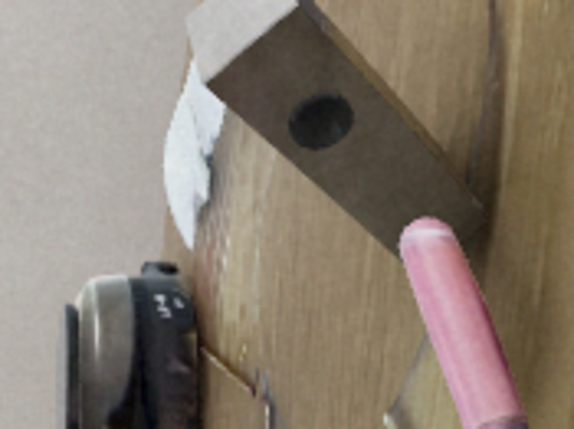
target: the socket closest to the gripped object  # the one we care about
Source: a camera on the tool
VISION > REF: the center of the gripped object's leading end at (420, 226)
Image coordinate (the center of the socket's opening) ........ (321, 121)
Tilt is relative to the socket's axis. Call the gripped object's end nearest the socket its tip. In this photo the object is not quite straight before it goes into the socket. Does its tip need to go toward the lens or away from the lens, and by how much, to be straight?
Away from the lens, 7.5°
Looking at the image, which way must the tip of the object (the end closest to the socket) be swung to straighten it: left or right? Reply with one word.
left
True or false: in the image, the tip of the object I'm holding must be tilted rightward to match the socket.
False
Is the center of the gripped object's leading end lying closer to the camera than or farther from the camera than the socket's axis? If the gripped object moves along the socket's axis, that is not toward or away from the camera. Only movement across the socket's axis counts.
farther
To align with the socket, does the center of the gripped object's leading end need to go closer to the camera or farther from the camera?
closer
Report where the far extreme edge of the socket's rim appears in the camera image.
(334, 145)
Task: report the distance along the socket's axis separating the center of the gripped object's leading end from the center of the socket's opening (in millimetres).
33.3 mm
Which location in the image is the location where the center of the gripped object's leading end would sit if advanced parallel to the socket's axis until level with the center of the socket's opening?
(369, 134)
